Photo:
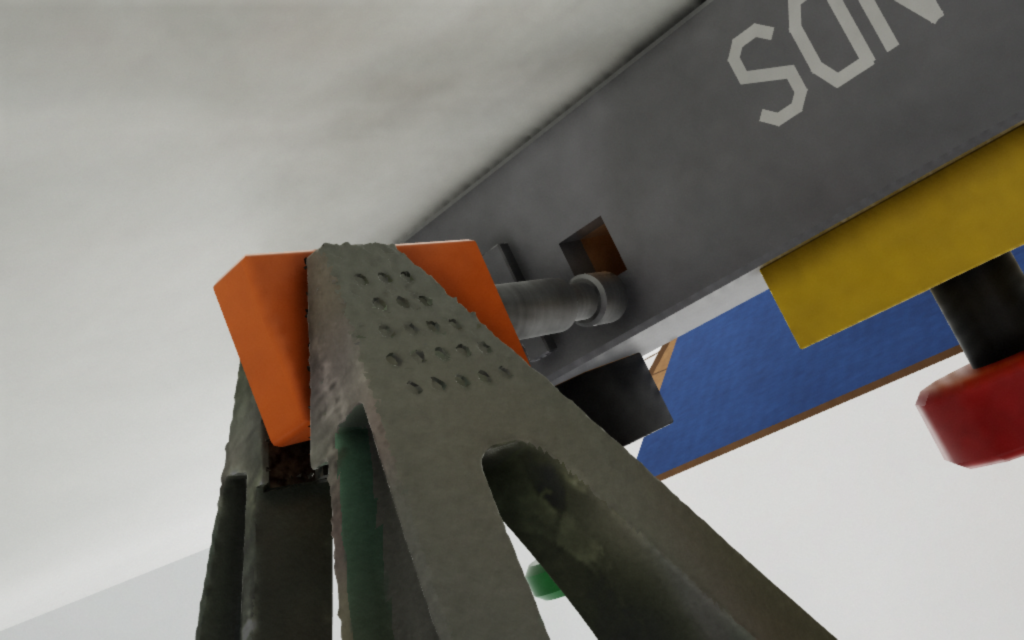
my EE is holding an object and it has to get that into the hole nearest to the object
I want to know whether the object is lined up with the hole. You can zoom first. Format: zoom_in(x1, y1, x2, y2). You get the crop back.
zoom_in(470, 120, 750, 400)
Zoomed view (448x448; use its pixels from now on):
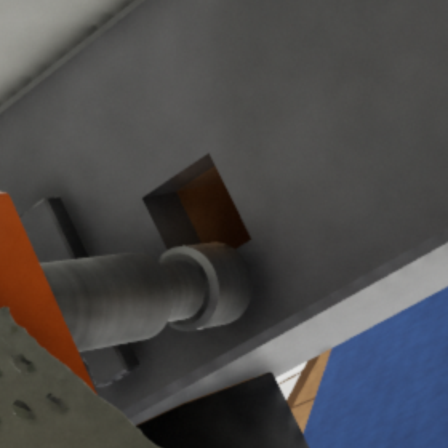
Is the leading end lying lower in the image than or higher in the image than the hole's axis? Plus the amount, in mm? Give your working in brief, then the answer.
Leading end at [220, 283], hole at [195, 217]
Gap along the axis ≈ 1.0 mm
Pushed straight in, it lands at [226, 281]
Its miss has a component of 68.9 px toward the bottom of the picture
Scale that way ≈ 10.24 px/mm
Offset = 68.9 / 10.24 = 6.7 mm
Answer: lower, 6.7 mm
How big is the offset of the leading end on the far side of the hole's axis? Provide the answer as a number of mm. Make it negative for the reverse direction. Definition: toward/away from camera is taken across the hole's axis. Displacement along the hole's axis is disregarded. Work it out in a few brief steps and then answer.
Leading end at [220, 283], hole at [195, 217]
Gap along the axis ≈ 1.0 mm
Pushed straight in, it lands at [226, 281]
Its miss has a component of 16.1 px nearer to the camera
Scale that way ≈ 8.45 px/mm
Offset = 16.1 / 8.45 = 1.9 mm
Answer: -1.9
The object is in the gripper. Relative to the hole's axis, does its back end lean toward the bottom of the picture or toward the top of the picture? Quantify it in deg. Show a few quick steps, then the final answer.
Leading end at [220, 283]
30 mm back along its center line: [16, 314]
If it were straight, that would be at [20, 334]
The difference has a component of 20.3 px toward the top of the picture
At about 12.07 px/mm, that's 20.3 / 12.07 = 1.7 mm
Its back end leans asin(1.7 / 30) = 3° that way, so its leading end points toward the bottom of the picture
Answer: up, 3 degrees
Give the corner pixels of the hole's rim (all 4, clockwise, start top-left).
[142, 197], [209, 152], [251, 238], [182, 281]
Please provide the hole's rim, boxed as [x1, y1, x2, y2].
[142, 152, 251, 281]
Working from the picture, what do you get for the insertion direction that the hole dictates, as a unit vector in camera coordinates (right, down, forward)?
[0.63, -0.16, 0.76]
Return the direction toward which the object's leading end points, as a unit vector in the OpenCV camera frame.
[0.64, -0.10, 0.77]
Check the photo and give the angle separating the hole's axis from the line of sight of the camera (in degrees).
35 degrees
